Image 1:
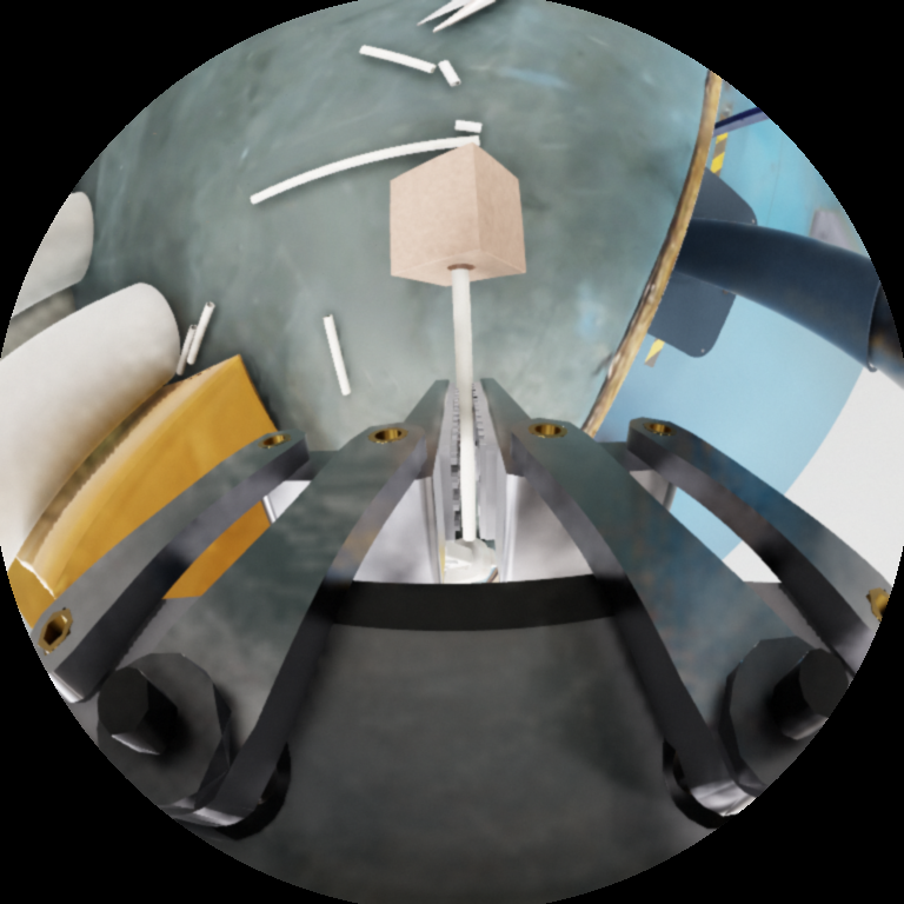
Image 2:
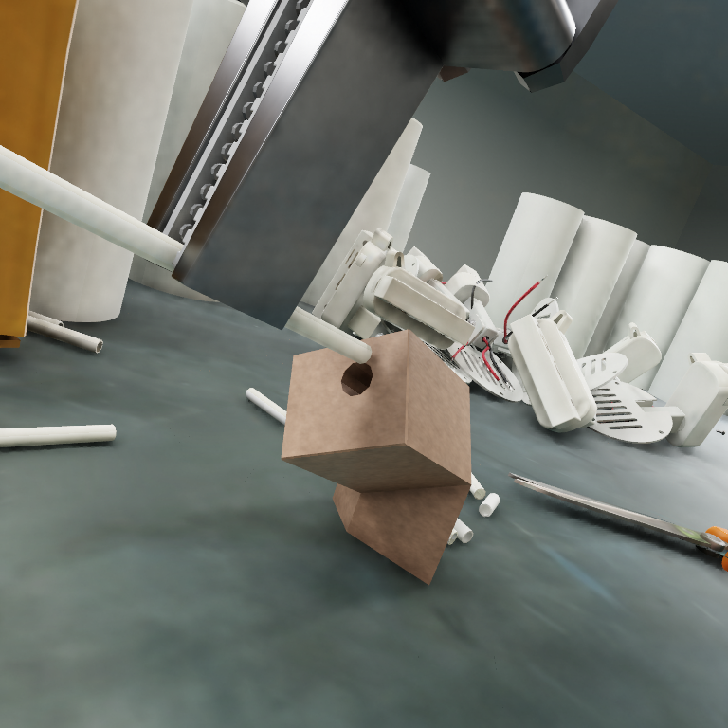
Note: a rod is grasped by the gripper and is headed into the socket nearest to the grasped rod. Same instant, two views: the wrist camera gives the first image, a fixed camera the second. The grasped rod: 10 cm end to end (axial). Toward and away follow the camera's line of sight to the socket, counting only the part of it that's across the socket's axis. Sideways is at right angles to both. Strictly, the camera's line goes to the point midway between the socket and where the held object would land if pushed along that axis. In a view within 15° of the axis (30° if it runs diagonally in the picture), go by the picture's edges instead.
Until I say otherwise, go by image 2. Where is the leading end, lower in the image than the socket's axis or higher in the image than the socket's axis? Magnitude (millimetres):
higher, 6.0 mm
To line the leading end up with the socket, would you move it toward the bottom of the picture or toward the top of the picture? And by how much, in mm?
down, 6.0 mm
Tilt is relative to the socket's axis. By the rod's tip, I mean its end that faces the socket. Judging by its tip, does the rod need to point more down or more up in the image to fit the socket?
down
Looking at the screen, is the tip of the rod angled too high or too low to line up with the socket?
Too high
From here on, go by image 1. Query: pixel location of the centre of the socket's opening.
[461, 267]
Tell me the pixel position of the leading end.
[460, 270]
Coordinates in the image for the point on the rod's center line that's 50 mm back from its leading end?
[466, 421]
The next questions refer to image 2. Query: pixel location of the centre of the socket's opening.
[356, 378]
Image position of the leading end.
[363, 353]
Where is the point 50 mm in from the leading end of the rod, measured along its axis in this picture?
[207, 273]
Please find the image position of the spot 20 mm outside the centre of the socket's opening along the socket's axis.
[310, 345]
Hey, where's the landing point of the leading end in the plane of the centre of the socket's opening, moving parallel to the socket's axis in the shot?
[368, 358]
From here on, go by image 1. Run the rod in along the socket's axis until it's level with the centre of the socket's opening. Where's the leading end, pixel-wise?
[459, 262]
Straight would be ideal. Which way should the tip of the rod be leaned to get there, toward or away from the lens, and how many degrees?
Away from the lens, 7°
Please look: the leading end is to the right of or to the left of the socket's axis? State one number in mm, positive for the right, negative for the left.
-0.5
